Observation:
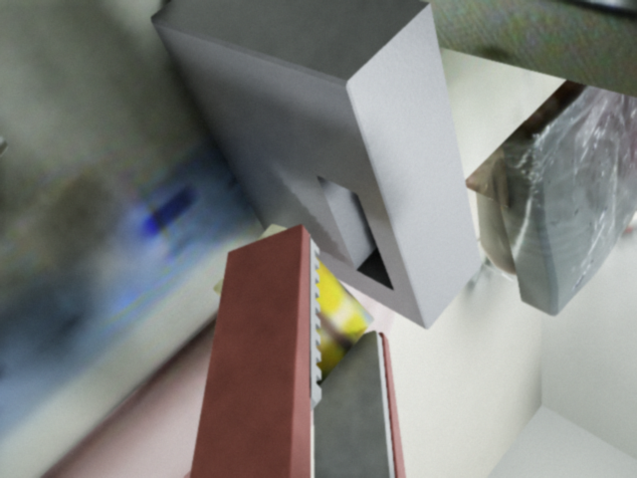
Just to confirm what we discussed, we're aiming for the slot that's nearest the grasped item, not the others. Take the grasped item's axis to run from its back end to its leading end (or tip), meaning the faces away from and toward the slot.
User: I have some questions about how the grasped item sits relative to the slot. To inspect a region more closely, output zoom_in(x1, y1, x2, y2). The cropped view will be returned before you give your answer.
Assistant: zoom_in(200, 130, 440, 370)
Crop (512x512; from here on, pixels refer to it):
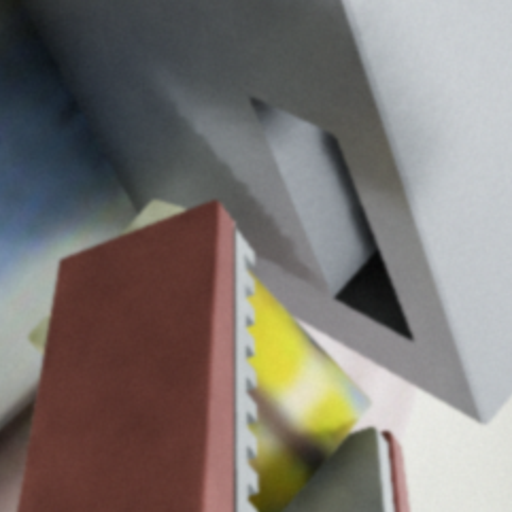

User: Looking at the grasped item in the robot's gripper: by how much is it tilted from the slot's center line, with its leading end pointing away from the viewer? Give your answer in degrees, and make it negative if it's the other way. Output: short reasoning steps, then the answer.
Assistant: Leading end at (267, 302)
10 mm back along its center line: (212, 366)
If it were straight, that would be at (211, 363)
The difference has a component of 2.7 px away from the viewer
At about 2.2 px/mm, that's 2.7 / 2.2 = 1.2 mm
Its back end leans asin(1.2 / 10) = 7° that way, so its leading end points toward the viewer
Answer: -7

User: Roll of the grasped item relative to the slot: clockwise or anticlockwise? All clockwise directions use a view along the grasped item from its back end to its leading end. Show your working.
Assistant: Across its leading end, its midline runs from (174, 203) to (353, 393)
Matched to the slot, that would run from (210, 220) to (317, 372)
So it's rolled about 24° anticlockwise
Answer: anticlockwise

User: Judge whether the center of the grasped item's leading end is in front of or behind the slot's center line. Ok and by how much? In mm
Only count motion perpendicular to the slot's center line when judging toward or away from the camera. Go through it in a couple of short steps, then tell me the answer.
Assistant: Leading end at (267, 302), slot at (336, 225)
Gap along the axis ≈ 12.8 mm
Pushed straight in, it lands at (337, 228)
Its miss has a component of 1.0 px away from the viewer
Scale that way ≈ 3.1 px/mm
Offset = 1.0 / 3.1 = 0.3 mm
Answer: behind, 0.3 mm
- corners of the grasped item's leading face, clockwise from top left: (155, 196), (194, 209), (376, 404), (331, 383)
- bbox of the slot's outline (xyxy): [248, 95, 414, 342]
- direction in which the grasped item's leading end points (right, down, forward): [0.64, -0.73, 0.22]
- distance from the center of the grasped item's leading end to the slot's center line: 0.4 mm
